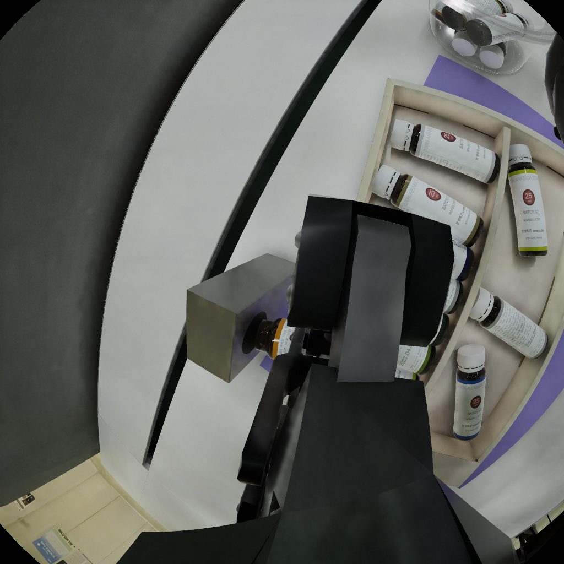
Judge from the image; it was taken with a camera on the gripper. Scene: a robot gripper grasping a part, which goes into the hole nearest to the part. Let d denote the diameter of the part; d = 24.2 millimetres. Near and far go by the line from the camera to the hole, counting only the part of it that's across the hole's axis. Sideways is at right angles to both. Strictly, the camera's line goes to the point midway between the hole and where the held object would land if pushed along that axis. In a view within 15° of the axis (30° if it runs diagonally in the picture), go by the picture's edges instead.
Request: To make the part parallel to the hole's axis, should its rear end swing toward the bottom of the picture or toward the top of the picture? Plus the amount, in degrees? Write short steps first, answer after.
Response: Leading end at (260, 334)
10 mm back along its center line: (277, 338)
If it were straight, that would be at (276, 341)
The difference has a component of 3.4 px toward the top of the picture
At about 1.75 px/mm, that's 3.4 / 1.75 = 1.9 mm
Its rear end leans asin(1.9 / 10) = 11° that way, so its leading end points toward the bottom of the picture
Final answer: 11° down
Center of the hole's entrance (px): (254, 333)
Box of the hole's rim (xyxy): [242, 311, 266, 354]
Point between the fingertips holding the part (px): (318, 342)
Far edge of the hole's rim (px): (261, 336)
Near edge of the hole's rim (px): (247, 329)
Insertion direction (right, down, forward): [-0.89, -0.34, 0.32]
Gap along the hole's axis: 2.8 mm
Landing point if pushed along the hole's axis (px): (256, 332)
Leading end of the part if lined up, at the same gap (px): (259, 334)
